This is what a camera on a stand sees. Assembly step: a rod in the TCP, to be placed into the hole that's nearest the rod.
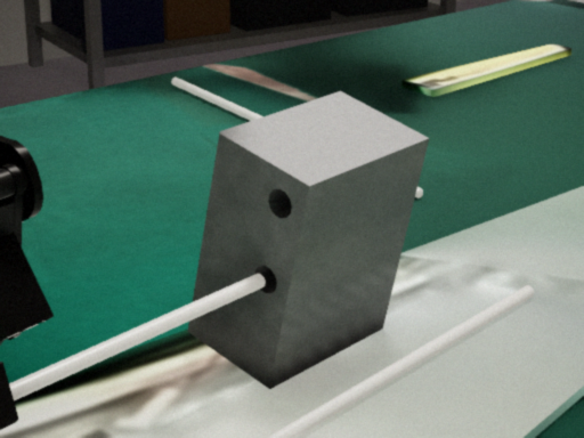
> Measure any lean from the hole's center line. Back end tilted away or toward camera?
away
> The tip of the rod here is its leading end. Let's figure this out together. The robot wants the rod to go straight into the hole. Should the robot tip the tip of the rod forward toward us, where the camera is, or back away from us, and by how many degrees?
Back away from us, 3 degrees.
